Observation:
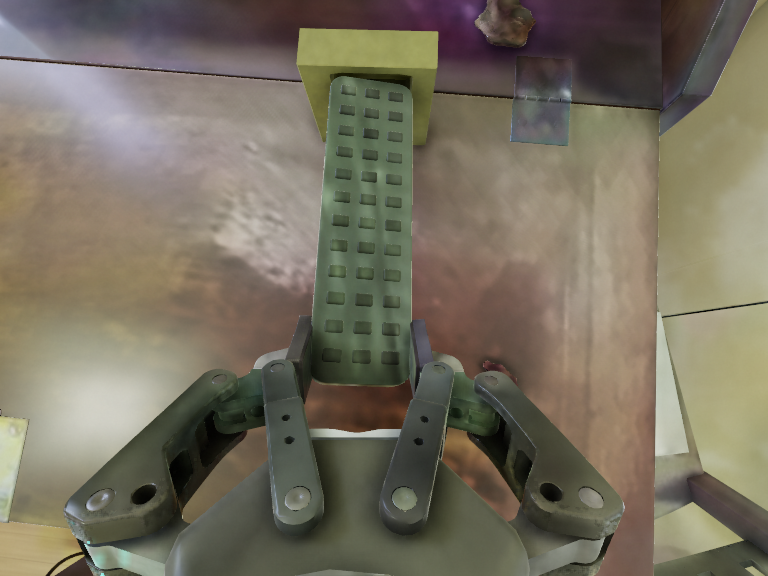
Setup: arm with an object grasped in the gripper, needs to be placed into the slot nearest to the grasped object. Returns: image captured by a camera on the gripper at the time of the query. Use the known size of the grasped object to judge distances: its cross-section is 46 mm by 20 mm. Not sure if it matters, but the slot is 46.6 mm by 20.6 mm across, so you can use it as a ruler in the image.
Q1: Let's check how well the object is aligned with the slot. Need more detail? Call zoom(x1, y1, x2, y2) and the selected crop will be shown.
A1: zoom(140, 10, 540, 410)
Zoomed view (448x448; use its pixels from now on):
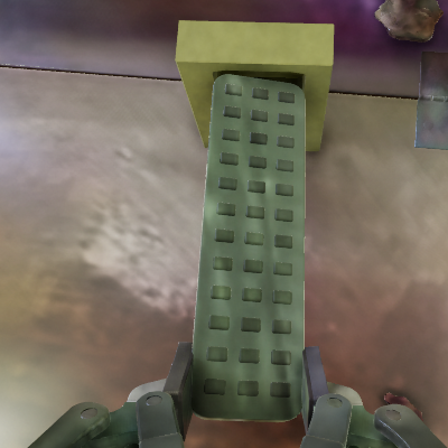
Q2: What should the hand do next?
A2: Tilt the object's back end 8° to the far side, pivoting on its leading end. Twist it 10° counterclockwise, as seen from its back end. Then push it straight in.
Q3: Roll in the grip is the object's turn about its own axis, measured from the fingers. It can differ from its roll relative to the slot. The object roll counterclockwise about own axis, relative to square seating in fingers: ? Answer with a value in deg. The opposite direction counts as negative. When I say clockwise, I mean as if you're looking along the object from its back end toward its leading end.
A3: -7
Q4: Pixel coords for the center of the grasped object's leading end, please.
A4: (258, 90)
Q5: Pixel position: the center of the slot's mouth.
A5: (259, 85)
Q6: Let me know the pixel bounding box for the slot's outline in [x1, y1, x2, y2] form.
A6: [211, 69, 306, 99]
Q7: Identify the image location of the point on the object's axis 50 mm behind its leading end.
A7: (254, 175)
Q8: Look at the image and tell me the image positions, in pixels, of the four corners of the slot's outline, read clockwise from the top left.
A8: (211, 69), (306, 72), (304, 99), (217, 96)
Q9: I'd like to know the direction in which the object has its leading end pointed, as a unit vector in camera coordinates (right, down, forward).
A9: [0.02, -0.96, 0.29]
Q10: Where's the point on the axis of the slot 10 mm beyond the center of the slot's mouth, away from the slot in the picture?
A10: (258, 102)
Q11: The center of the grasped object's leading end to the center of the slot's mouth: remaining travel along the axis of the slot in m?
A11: 0.0031 m
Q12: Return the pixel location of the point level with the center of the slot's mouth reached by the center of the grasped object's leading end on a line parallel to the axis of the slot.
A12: (258, 85)
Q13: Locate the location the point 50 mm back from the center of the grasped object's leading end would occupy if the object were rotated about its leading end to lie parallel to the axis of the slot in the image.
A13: (253, 182)
